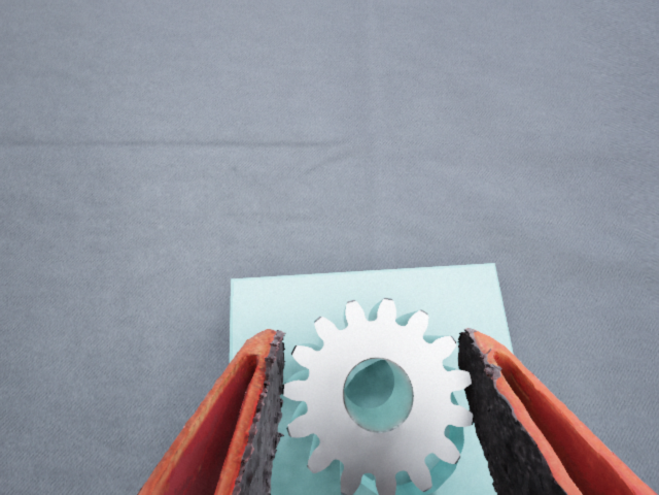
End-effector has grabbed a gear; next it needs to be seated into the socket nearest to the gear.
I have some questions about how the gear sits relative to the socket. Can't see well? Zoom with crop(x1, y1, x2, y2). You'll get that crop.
crop(230, 135, 590, 495)
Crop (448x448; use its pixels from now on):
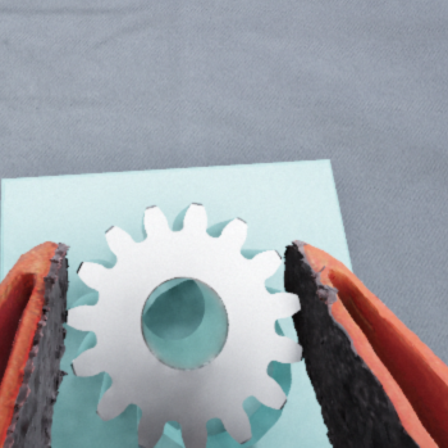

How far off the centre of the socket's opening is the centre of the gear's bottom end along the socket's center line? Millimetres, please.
Unclear from nearly end-on: probably 12 to 27 mm. A look from the side would help.

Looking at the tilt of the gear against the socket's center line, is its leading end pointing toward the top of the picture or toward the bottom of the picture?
up

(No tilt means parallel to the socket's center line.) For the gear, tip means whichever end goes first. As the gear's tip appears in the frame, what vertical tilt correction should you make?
Tip tilted down

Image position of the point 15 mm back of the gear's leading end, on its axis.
(178, 314)

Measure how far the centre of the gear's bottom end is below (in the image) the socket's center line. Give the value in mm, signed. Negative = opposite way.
-15.0

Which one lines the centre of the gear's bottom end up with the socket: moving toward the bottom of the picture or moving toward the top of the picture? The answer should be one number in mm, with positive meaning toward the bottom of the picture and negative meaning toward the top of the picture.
+15.0

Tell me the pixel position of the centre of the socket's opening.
(211, 361)

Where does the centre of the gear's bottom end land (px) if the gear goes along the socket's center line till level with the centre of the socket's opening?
(163, 301)

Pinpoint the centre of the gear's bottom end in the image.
(172, 305)

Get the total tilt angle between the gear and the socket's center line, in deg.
4
